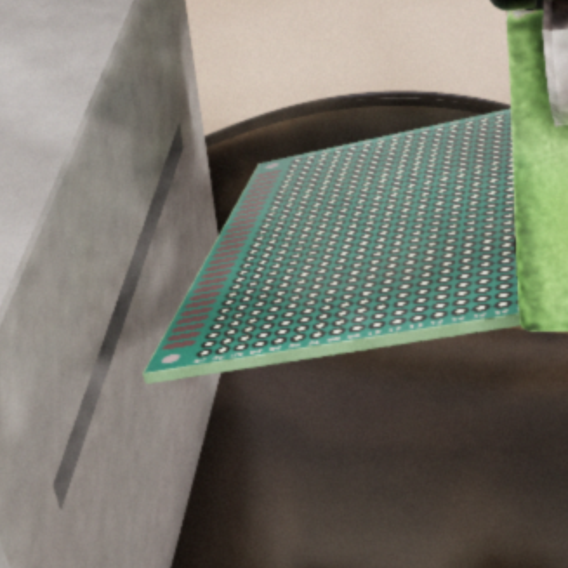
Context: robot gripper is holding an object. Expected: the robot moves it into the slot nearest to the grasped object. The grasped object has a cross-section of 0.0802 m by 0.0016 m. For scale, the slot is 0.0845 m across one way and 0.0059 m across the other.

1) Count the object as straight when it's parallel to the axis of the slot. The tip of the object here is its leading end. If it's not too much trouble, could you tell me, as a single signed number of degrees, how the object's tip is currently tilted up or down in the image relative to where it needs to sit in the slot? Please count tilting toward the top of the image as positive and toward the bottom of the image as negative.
-13°

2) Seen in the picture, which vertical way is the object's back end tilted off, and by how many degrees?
Up, 13°

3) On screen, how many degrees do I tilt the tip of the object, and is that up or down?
13°, up

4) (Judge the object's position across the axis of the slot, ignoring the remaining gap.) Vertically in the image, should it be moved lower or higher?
Lower

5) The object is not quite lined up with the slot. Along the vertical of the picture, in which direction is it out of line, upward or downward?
Upward

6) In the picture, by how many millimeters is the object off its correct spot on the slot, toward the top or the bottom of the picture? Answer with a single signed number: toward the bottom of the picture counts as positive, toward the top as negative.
-6.4 mm

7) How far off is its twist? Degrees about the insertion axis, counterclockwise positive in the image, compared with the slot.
-18

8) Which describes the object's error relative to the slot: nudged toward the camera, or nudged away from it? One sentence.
It's nudged toward the camera.

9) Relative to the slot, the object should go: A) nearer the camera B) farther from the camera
B

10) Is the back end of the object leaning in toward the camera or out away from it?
toward

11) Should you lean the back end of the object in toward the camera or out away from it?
away

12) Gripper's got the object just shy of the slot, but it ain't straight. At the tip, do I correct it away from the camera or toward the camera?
Toward
